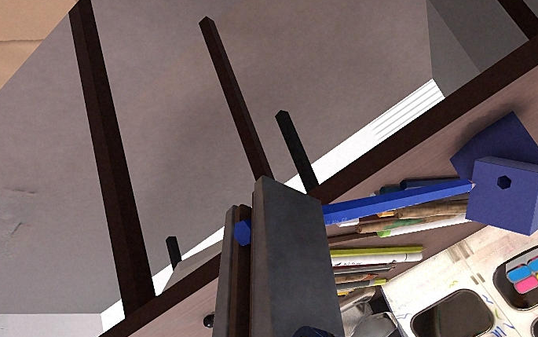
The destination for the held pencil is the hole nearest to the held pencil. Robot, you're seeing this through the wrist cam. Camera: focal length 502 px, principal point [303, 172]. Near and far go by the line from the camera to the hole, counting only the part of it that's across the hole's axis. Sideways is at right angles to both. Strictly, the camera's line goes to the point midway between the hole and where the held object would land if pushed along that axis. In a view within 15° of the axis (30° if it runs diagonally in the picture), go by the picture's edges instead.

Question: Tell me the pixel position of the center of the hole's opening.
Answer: [504, 182]

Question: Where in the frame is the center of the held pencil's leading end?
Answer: [474, 183]

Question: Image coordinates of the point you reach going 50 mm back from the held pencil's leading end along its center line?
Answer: [431, 192]

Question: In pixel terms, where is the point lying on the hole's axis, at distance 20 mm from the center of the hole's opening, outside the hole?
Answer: [492, 187]

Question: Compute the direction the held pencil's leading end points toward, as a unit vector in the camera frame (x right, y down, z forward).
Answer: [0.65, -0.07, 0.76]

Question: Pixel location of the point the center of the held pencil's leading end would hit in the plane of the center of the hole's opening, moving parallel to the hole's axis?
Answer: [494, 176]

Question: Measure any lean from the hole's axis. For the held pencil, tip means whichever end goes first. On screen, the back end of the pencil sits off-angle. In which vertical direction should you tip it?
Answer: Down

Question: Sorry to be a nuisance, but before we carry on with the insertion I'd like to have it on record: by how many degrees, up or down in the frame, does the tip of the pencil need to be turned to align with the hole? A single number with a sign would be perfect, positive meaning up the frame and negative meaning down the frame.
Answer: +3.3°

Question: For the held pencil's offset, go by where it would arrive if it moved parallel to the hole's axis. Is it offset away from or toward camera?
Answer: Away

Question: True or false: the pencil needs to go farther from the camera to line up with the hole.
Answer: False

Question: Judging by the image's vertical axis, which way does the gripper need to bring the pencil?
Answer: Down

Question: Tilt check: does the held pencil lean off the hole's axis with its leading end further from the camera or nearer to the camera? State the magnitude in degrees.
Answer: nearer, 0.6°

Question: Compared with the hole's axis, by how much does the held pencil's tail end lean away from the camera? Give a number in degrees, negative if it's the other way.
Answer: +0.6

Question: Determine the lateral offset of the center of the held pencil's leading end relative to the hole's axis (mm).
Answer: 6.3 mm
